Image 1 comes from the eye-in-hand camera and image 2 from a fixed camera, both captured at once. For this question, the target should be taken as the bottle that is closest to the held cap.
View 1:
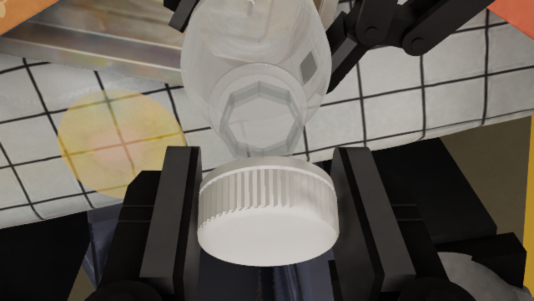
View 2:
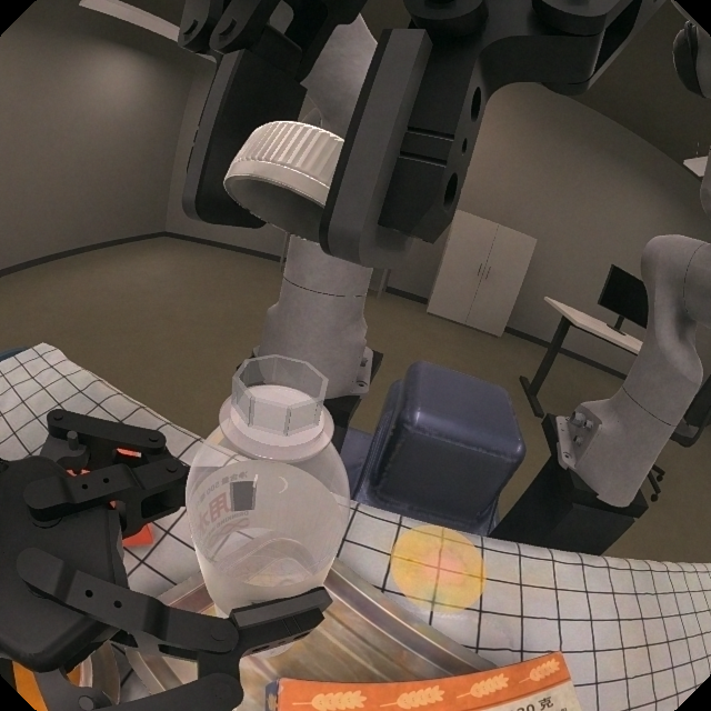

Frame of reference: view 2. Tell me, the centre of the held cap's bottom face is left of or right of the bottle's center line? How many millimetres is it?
Left, 3.8 mm
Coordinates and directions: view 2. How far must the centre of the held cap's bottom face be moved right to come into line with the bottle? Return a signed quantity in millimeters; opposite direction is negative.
3.8
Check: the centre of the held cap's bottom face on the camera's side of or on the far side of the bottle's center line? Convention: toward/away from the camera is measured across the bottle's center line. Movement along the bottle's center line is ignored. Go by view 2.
Camera's side
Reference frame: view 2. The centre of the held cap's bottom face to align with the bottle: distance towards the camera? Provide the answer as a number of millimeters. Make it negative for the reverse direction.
-5.3
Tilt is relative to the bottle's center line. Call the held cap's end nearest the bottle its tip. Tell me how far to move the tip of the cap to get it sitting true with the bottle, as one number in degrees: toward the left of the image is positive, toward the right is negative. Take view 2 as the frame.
-15°
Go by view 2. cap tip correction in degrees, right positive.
15
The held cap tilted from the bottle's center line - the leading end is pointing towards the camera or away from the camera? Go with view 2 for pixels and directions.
Towards
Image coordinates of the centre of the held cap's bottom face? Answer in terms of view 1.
[266, 190]
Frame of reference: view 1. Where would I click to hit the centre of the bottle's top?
[261, 130]
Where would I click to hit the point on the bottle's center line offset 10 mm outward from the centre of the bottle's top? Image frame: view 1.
[262, 148]
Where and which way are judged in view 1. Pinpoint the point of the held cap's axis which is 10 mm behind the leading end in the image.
[267, 233]
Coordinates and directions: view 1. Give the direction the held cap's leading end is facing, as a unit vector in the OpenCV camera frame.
[-0.02, -0.84, 0.54]
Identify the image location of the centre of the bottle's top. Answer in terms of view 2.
[281, 378]
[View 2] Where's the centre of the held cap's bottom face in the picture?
[290, 215]
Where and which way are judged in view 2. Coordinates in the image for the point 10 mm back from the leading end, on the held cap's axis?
[313, 173]
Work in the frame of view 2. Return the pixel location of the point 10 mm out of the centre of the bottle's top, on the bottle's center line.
[286, 342]
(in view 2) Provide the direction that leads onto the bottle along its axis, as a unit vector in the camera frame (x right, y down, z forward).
[-0.23, 0.87, 0.44]
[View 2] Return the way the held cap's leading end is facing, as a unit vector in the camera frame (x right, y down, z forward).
[-0.41, 0.91, 0.02]
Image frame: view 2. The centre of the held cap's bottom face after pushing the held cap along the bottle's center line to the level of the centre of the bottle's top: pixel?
[264, 388]
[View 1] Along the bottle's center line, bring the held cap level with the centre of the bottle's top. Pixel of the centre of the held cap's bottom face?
[262, 110]
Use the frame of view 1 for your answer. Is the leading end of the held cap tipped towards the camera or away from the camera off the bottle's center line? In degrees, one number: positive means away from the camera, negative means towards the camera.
-26
